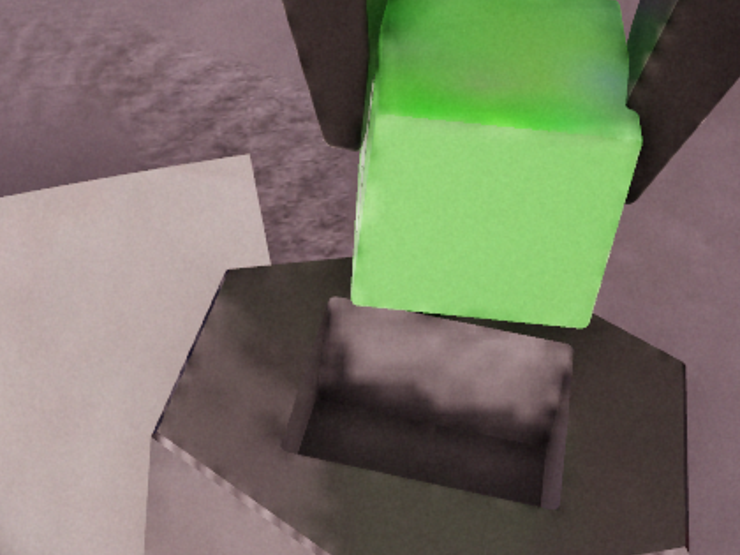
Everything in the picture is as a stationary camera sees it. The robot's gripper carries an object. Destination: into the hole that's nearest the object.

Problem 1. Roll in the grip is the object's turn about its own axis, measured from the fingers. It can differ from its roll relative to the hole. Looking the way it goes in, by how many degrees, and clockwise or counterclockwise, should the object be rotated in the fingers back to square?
It should be rotated 8° clockwise back to square.

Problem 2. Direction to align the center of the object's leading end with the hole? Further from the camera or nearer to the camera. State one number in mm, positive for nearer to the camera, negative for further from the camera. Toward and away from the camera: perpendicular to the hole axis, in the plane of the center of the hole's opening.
20

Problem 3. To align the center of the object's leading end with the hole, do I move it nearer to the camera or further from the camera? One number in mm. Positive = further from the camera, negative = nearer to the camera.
-20

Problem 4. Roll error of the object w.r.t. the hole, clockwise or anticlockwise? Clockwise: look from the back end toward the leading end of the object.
anticlockwise

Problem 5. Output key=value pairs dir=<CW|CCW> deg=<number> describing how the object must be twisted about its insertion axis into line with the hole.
dir=CW deg=8

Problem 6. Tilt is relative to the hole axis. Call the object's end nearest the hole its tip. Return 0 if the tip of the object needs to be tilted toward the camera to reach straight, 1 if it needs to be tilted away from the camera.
0

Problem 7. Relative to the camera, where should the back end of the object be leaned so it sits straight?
Away from the camera
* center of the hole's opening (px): [435, 394]
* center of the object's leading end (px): [467, 242]
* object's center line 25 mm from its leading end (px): [503, 67]
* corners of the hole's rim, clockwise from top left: [330, 295], [574, 345], [560, 511], [278, 450]
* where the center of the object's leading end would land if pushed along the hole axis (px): [455, 298]
